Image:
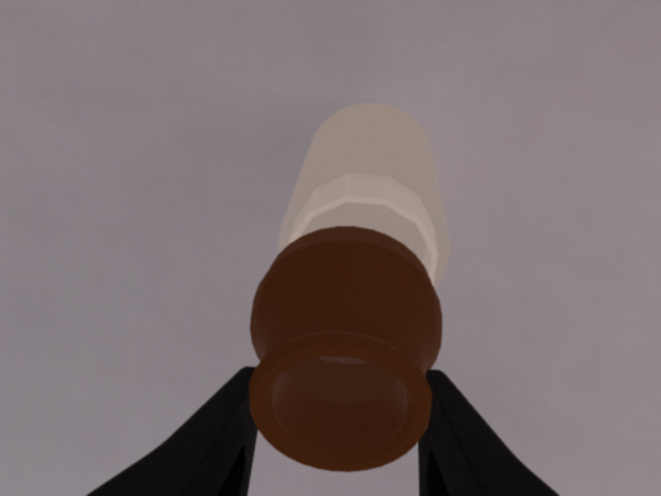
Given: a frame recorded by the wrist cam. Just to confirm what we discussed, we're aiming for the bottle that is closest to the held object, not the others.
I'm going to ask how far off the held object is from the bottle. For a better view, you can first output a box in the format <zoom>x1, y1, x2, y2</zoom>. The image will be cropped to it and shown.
<zoom>160, 50, 570, 460</zoom>
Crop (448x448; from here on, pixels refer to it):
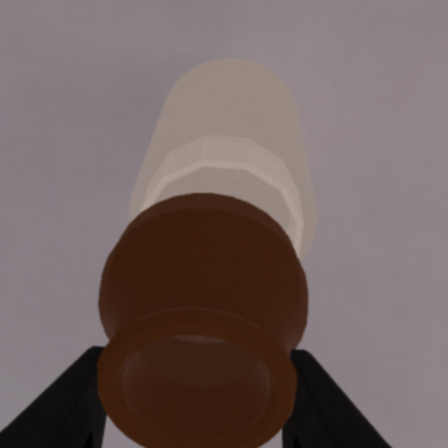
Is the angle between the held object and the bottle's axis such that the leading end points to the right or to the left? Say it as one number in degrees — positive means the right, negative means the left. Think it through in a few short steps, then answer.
Leading end at x=205, y=273
30 mm back along its center line: x=196, y=379
If it were straight, that would be at x=193, y=376
The difference has a component of 2.7 px to the right
At about 6.0 px/mm, that's 2.7 / 6.0 = 0.4 mm
Its back end leans asin(0.4 / 30) = 1° that way, so its leading end points to the left
Final answer: -1
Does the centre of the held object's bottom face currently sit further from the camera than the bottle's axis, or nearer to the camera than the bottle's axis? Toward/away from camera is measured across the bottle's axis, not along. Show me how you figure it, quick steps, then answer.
Leading end at x=205, y=273, bottle at x=220, y=235
Gap along the axis ≈ 4.9 mm
Pushed straight on, it lands at x=206, y=261
Its miss has a component of 27.3 px further from the camera
Scale that way ≈ 3.97 px/mm
Offset = 27.3 / 3.97 = 6.9 mm
Final answer: further
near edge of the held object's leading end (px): x=212, y=193
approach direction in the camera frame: [0.09, -0.49, 0.87]
